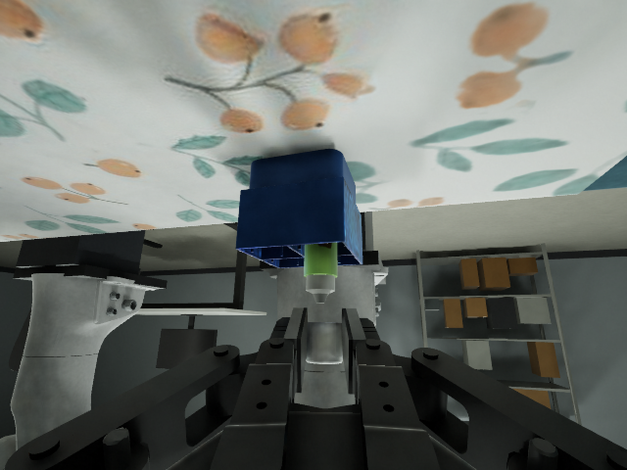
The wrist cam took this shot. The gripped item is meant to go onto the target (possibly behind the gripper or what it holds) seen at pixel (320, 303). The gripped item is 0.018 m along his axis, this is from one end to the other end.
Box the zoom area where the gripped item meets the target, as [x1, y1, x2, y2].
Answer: [270, 270, 370, 370]
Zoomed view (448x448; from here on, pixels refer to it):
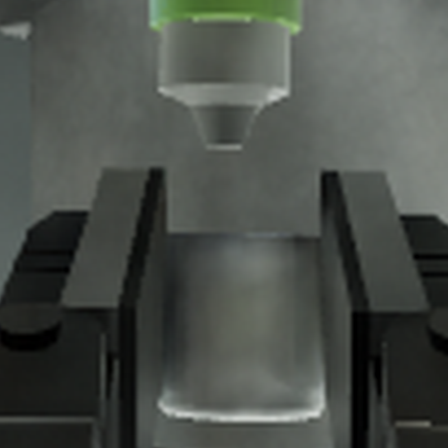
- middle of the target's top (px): (224, 147)
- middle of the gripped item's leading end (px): (242, 236)
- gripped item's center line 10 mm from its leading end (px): (241, 331)
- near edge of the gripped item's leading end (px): (242, 233)
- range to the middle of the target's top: 16.5 cm
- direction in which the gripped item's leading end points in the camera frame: [0.01, -0.95, 0.30]
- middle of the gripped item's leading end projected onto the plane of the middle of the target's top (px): (242, 145)
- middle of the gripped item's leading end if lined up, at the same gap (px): (223, 236)
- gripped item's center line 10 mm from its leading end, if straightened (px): (242, 331)
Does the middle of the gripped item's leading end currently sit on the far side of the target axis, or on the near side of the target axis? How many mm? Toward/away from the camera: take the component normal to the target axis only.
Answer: Hard to tell from this view: somewhere between 10.0 mm to the near side and 21.0 mm to the far side. I'd look again from closer, or from another side.
